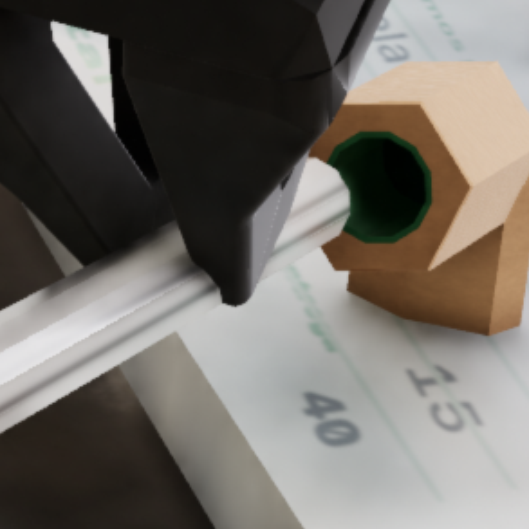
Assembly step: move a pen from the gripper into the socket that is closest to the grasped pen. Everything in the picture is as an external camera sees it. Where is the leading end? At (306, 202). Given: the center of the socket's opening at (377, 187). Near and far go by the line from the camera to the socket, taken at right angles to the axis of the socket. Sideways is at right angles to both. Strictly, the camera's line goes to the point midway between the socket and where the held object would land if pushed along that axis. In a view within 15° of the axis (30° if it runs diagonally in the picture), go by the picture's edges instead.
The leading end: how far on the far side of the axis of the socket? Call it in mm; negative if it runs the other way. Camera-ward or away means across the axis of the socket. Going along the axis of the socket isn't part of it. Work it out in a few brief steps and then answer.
Leading end at (306, 202), socket at (377, 187)
Gap along the axis ≈ 7.8 mm
Pushed straight in, it lands at (325, 191)
Its miss has a component of 47.4 px away from the camera
Scale that way ≈ 8.59 px/mm
Offset = 47.4 / 8.59 = 5.5 mm
Final answer: 5.5
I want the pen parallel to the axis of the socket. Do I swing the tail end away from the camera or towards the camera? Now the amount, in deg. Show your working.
If it were straight, the pen would be seen about 18° from end-on
It's seen about 18° from end-on
Its tail end leans 18 - 18 = 0°
Final answer: 0°
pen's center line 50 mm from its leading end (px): (176, 274)
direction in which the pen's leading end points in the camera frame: [0.20, -0.17, 0.96]
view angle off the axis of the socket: 17°
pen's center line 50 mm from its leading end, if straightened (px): (174, 276)
